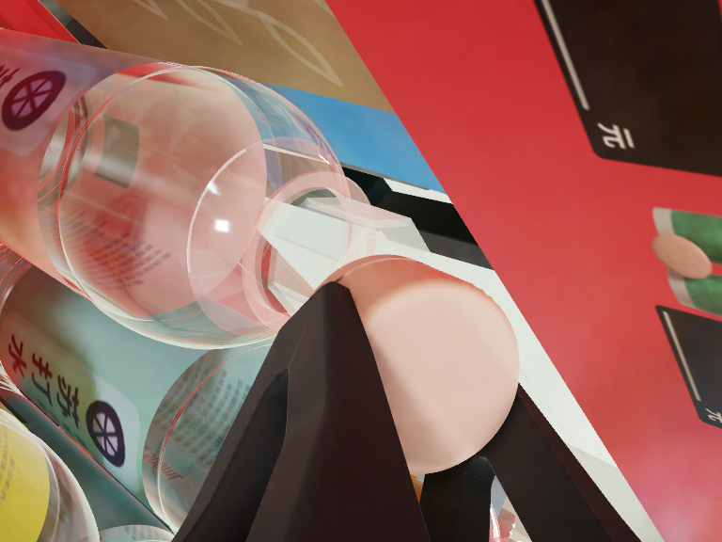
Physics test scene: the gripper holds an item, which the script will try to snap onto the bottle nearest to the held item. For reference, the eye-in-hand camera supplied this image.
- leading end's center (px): [380, 344]
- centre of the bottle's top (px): [382, 283]
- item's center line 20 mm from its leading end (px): [434, 379]
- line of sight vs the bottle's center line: 48°
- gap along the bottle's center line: 8.0 mm
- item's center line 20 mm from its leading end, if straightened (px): [475, 390]
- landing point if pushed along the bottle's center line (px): [347, 328]
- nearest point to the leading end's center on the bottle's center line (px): [415, 296]

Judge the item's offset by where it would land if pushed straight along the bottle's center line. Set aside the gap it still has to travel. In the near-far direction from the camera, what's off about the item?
It's too near the camera.

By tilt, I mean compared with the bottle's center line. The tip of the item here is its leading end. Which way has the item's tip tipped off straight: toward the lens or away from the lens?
Away from the lens, by 23°.

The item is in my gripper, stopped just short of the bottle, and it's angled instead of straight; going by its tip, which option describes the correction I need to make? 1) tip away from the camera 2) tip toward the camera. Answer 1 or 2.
2
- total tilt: 23°
